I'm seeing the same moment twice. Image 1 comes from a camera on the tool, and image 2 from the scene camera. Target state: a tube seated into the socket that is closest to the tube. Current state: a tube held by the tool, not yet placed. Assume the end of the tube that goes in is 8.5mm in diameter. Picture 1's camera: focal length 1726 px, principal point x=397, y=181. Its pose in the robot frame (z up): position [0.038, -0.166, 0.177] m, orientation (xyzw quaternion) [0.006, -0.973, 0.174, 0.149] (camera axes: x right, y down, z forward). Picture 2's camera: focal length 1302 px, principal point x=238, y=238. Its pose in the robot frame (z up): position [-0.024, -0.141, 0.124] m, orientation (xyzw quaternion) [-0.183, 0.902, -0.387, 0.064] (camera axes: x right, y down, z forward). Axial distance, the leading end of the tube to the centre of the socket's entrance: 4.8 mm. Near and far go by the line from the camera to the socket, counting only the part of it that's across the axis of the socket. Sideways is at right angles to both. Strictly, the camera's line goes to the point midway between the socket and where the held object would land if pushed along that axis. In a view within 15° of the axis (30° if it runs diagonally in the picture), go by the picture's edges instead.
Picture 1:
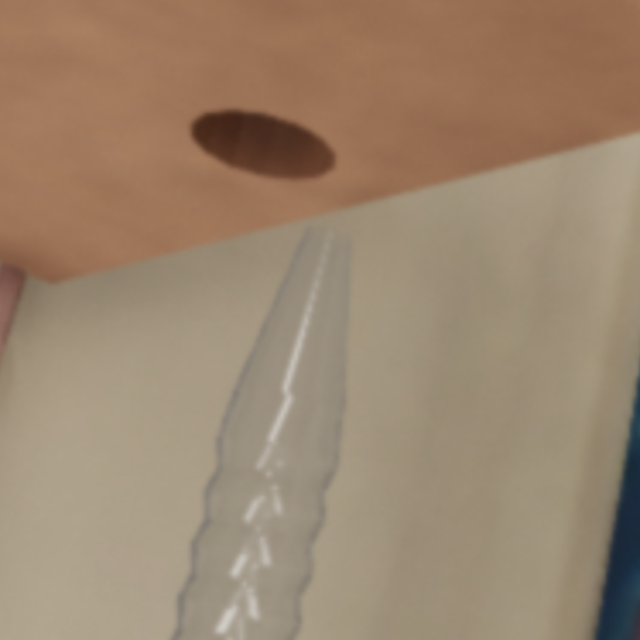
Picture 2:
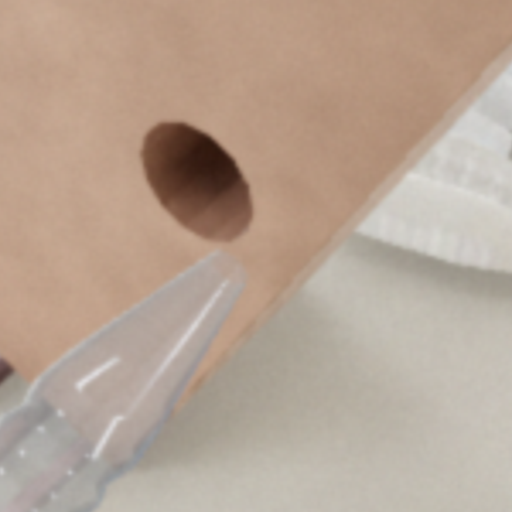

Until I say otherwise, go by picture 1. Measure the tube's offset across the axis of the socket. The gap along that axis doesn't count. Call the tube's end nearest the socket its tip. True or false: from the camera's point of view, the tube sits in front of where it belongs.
False
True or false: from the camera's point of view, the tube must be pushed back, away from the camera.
False
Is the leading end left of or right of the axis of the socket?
Right
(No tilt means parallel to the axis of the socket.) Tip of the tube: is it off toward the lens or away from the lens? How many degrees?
Toward the lens, 5°
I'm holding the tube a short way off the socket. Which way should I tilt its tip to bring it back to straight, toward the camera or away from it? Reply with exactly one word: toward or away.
away
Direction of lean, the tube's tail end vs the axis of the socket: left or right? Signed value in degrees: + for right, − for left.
0
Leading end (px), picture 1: x=329, y=234
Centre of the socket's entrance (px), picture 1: x=263, y=146
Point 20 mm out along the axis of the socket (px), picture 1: x=202, y=384
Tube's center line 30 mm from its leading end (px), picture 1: x=239, y=613
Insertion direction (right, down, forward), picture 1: [0.20, -0.89, 0.40]
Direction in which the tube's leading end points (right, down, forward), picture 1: [0.21, -0.93, 0.31]
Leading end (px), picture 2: x=229, y=267
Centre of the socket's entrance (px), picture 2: x=195, y=183
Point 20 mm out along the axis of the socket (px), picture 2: x=30, y=323
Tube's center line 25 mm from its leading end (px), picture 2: x=18, y=493
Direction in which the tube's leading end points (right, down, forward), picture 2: [0.58, -0.62, 0.53]
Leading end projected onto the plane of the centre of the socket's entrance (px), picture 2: x=264, y=234
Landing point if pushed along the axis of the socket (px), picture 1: x=342, y=180
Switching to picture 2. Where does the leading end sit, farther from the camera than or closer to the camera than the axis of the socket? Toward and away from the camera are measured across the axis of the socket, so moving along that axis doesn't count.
Closer
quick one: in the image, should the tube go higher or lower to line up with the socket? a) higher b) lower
a
